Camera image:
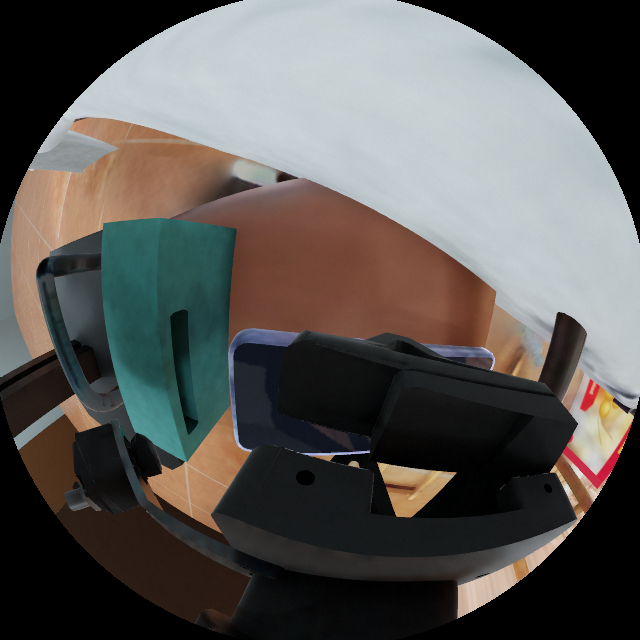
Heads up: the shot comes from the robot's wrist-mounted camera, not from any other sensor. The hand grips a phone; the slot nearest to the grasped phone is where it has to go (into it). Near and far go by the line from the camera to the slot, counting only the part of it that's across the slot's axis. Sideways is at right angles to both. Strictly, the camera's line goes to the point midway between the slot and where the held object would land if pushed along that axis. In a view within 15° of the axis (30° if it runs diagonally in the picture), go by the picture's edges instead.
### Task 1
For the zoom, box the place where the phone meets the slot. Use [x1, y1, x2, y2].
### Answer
[70, 230, 330, 490]
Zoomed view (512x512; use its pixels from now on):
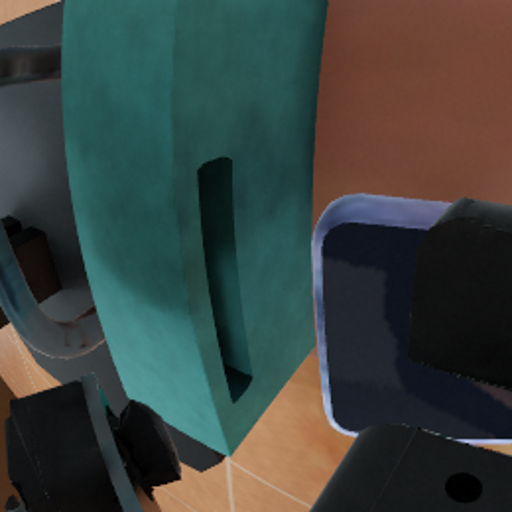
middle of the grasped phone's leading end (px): (319, 331)
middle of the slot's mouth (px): (225, 295)
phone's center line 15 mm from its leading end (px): (376, 337)
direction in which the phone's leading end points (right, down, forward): [-0.98, -0.10, -0.17]
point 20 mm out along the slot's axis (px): (285, 318)
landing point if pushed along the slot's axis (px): (230, 298)
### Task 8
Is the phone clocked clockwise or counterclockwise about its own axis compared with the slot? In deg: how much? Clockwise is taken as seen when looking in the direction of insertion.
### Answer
counterclockwise, 2.1 degrees
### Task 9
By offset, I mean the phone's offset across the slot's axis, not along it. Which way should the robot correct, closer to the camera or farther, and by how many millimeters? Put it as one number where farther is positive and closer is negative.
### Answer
-3.0 mm
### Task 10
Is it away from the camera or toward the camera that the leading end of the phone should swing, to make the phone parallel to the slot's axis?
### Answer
away
